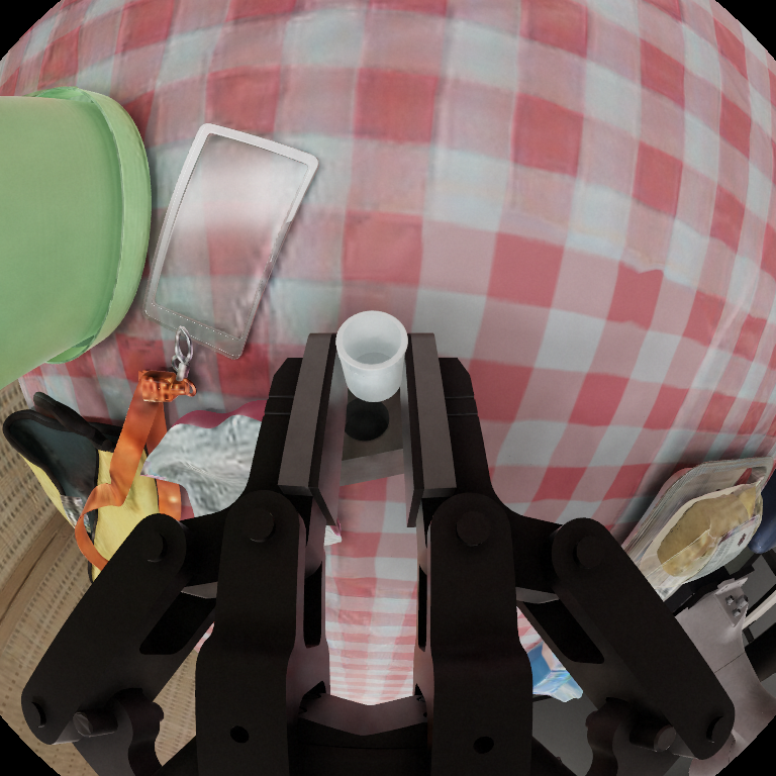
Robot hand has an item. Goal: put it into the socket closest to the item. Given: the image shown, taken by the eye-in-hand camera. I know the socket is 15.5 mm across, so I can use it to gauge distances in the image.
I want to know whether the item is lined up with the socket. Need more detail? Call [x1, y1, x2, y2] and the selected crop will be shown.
[310, 280, 490, 460]
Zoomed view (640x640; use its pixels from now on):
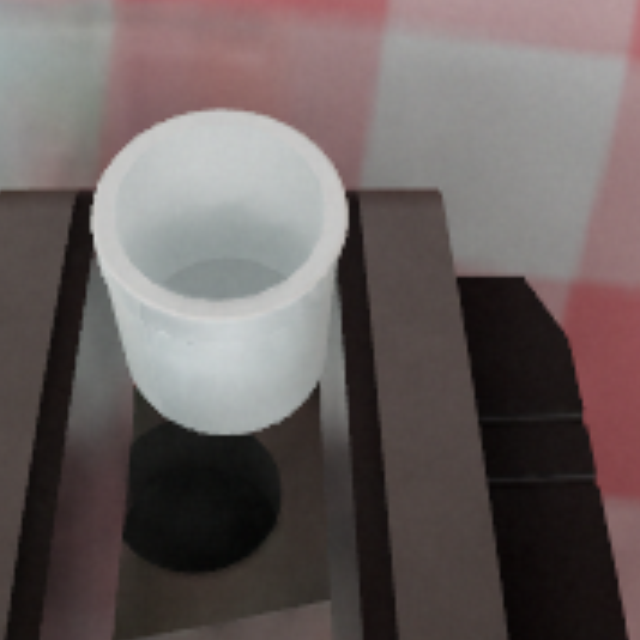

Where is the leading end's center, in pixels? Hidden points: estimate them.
(227, 347)

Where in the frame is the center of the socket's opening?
(195, 492)

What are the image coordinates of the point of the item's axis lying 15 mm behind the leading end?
(220, 231)

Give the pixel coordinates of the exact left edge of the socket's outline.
(108, 501)

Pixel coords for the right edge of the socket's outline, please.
(281, 483)

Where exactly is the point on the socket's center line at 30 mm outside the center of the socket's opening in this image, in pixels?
(169, 302)

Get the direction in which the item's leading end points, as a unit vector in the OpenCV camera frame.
[-0.01, 0.43, 0.90]

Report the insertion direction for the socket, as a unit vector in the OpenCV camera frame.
[0.00, 0.51, 0.86]

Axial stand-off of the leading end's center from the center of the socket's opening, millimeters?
27.3 mm

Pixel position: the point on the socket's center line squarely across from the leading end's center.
(172, 324)

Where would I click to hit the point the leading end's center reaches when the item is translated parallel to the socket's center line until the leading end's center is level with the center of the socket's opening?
(238, 512)

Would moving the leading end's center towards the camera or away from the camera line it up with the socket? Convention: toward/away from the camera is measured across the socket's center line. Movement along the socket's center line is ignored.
Away

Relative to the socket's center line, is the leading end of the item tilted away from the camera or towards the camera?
Away

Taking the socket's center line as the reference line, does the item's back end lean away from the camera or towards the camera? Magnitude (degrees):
Towards, 5 deg
